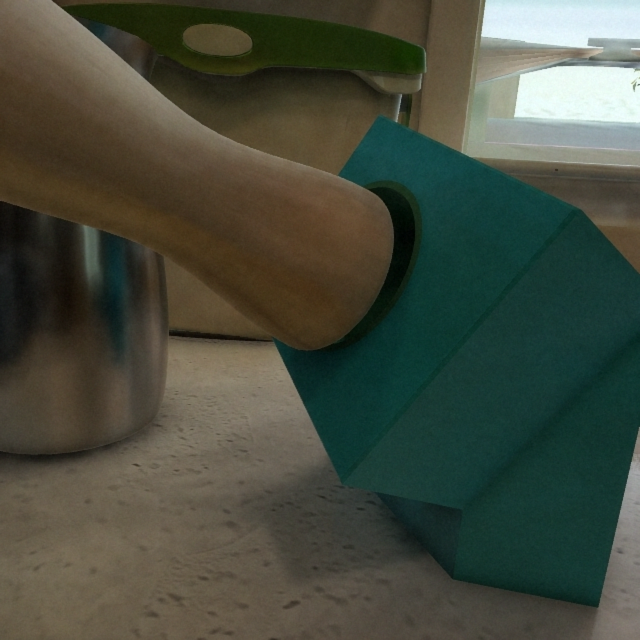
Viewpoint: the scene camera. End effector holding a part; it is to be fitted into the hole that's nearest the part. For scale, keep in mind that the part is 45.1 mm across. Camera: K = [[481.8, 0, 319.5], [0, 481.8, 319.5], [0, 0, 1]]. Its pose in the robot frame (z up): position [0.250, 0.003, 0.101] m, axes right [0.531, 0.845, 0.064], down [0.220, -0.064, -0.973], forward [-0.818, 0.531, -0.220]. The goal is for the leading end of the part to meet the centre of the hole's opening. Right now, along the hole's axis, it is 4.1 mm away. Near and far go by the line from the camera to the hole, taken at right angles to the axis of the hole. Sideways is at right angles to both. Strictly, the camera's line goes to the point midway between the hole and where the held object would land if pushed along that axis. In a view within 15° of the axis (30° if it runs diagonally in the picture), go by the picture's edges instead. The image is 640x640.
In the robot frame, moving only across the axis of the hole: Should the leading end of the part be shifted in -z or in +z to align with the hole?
+z

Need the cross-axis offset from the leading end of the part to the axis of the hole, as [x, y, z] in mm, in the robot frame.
[-2.4, 1.8, 3.9]

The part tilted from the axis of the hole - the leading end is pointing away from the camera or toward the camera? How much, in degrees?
0.4° away

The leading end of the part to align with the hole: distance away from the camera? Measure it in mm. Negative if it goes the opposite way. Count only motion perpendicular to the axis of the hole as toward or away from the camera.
+3.1

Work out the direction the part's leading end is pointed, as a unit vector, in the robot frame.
[-0.01, 0.92, -0.40]

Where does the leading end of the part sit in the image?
[334, 273]

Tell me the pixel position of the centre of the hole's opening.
[347, 263]

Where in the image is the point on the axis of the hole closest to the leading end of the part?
[336, 257]

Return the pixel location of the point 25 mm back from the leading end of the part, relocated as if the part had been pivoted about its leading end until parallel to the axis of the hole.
[258, 231]

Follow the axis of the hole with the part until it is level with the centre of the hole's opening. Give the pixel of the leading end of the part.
[345, 279]
